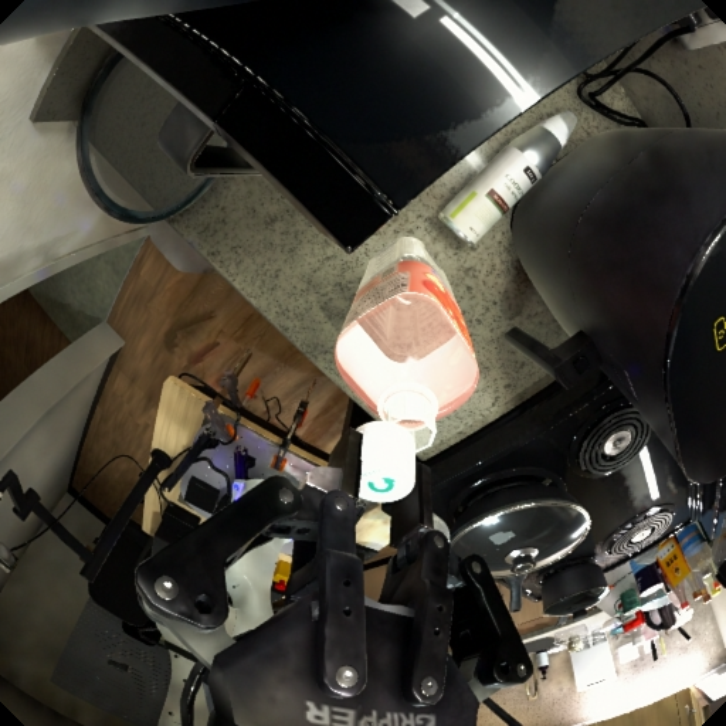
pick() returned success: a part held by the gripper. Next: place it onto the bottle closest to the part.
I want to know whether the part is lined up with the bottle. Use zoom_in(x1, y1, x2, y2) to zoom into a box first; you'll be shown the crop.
zoom_in(270, 360, 440, 530)
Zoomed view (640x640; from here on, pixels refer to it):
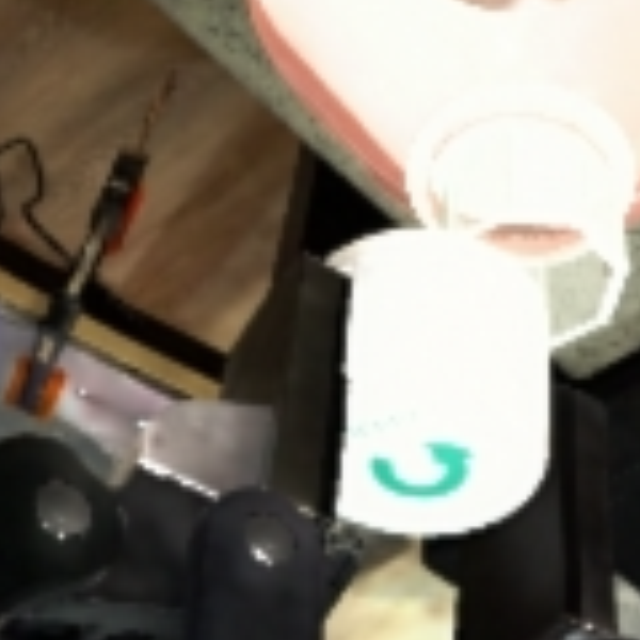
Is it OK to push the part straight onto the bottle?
No. Move the part 1.3 cm to the right and 0.2 cm toward the viewer. Then guide it straight on.
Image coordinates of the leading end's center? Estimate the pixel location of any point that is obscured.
(424,322)
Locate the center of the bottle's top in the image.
(529,283)
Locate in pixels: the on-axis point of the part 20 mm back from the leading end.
(414,440)
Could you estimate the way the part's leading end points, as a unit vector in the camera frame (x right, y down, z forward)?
[0.10, -0.49, 0.87]
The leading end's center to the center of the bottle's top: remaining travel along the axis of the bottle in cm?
0.6 cm
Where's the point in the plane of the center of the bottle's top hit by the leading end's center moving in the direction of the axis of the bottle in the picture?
(427,291)
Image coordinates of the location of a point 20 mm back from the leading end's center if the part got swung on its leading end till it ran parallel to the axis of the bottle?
(413,441)
